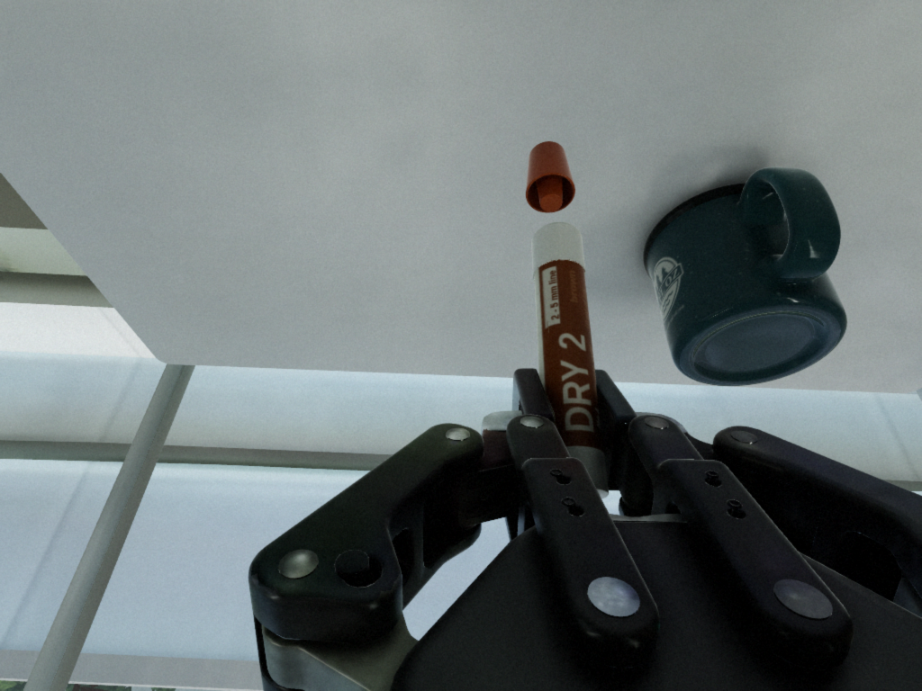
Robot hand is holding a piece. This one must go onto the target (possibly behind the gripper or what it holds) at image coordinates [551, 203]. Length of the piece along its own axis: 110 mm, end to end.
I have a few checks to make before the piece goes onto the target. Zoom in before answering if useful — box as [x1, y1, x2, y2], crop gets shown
[440, 140, 610, 310]
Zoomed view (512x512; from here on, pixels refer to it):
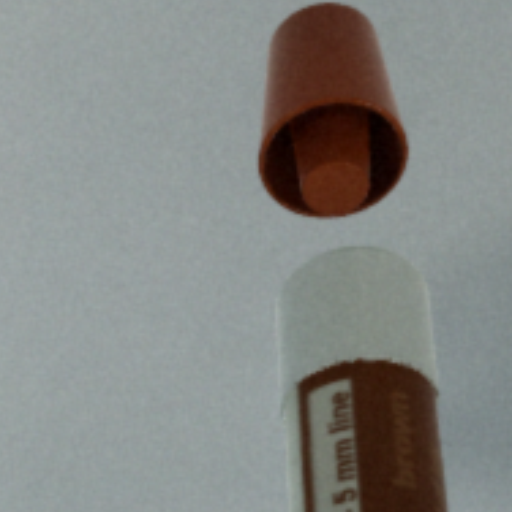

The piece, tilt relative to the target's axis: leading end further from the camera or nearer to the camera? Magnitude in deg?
nearer, 5°

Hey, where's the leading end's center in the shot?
(350, 294)

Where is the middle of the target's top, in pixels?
(335, 189)

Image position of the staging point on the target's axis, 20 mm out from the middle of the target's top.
(346, 302)

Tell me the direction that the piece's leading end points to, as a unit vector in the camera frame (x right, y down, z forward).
[0.03, -0.87, 0.50]

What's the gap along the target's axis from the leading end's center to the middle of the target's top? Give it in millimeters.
18.5 mm

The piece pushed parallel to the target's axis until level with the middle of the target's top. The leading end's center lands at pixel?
(340, 191)

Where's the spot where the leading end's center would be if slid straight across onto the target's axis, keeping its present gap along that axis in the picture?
(345, 293)
